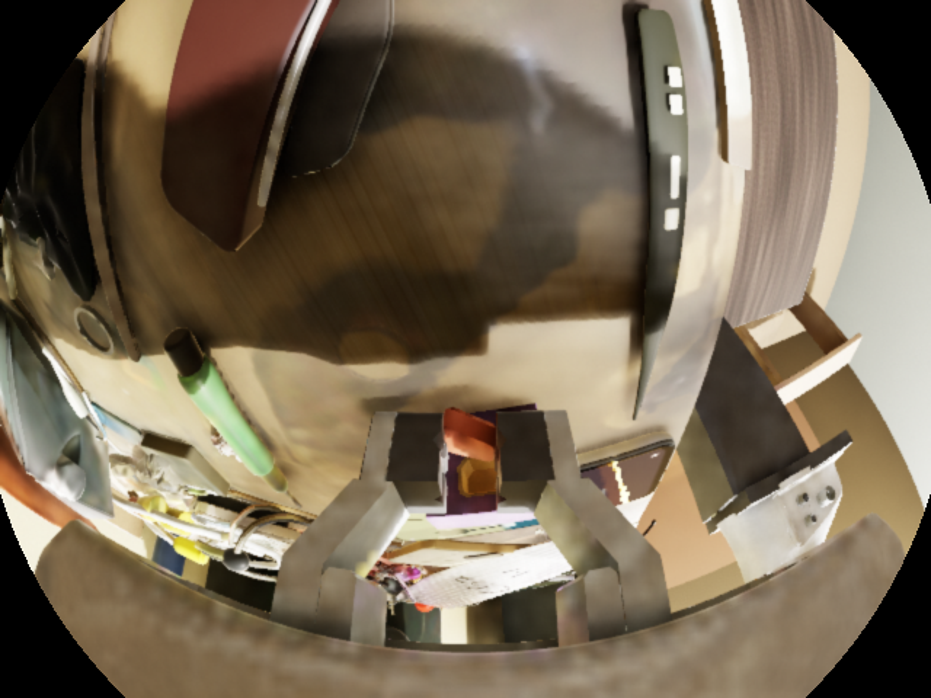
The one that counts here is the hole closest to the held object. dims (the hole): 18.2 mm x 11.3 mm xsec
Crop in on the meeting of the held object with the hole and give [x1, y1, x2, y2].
[420, 380, 570, 530]
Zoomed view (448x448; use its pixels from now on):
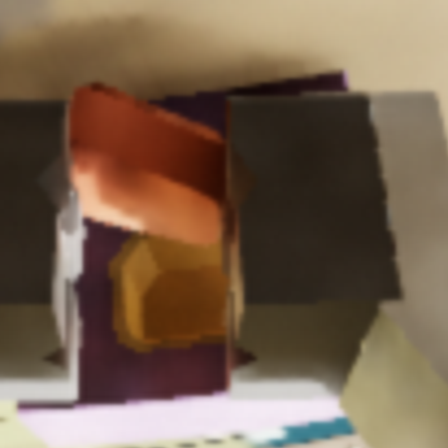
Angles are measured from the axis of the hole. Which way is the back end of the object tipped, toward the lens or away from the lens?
Toward the lens
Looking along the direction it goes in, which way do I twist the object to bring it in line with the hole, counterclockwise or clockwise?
Twist it 20° counterclockwise.
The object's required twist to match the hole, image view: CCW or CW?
CCW
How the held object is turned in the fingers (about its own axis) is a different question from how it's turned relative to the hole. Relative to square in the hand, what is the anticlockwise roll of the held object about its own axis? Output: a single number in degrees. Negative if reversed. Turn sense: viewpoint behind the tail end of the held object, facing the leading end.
-18
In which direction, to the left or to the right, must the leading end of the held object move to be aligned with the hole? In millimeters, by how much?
Right, 3.0 mm
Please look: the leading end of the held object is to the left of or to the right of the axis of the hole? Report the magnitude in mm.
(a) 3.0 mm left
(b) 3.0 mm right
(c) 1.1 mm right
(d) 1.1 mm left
a
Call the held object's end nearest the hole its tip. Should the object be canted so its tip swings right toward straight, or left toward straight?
Right
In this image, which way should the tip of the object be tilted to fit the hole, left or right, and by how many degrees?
Right, 5 degrees
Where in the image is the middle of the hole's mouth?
(218, 280)
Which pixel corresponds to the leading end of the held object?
(154, 206)
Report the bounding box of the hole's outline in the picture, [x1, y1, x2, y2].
[123, 219, 317, 342]
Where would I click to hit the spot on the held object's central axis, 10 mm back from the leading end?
(144, 149)
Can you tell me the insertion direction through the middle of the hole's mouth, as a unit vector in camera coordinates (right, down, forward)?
[0.20, 0.69, 0.69]
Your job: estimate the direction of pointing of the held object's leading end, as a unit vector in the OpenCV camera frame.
[0.09, 0.66, 0.74]
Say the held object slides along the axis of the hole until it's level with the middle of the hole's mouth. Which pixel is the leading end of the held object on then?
(187, 286)
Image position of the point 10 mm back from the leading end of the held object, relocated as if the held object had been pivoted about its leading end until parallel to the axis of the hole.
(129, 143)
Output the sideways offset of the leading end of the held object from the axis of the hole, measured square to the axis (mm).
3.0 mm
